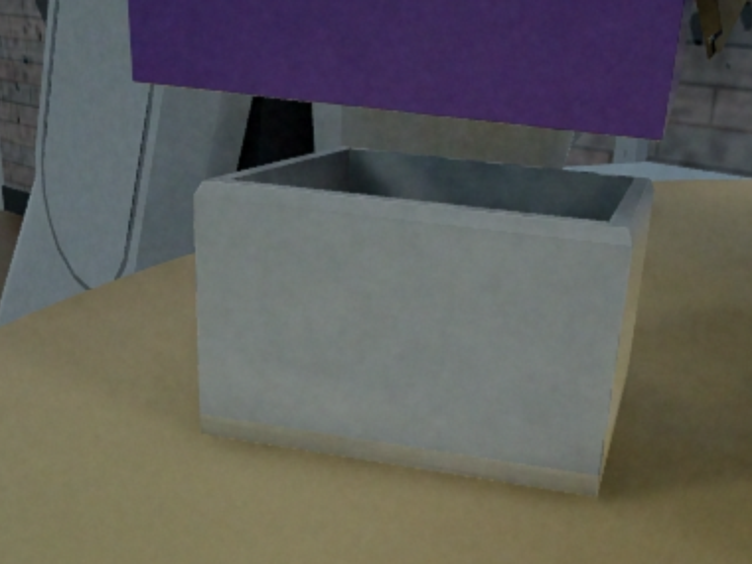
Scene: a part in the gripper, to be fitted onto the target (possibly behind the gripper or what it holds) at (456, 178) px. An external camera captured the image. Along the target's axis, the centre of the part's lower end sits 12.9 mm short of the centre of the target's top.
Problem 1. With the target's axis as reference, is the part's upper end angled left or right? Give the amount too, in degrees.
0°

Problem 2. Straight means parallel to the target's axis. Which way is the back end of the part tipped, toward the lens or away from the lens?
Toward the lens

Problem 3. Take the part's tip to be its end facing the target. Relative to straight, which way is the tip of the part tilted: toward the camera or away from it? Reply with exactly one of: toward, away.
away

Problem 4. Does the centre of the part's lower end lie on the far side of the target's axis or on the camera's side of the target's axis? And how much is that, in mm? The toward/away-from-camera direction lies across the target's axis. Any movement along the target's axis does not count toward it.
Hard to tell from this view: somewhere between 5.0 mm to the camera's side and 5.0 mm to the far side. A closer look or another angle would help.

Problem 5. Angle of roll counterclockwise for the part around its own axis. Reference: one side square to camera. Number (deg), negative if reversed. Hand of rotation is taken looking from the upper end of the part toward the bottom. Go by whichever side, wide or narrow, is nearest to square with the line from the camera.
-13

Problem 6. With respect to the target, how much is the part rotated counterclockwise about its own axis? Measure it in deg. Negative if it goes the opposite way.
0
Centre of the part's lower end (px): (447, 86)
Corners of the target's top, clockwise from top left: (194, 179), (338, 145), (655, 177), (633, 229)
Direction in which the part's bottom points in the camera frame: [-0.08, 0.89, 0.45]
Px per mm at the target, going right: 6.6
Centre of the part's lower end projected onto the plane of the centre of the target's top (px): (441, 176)
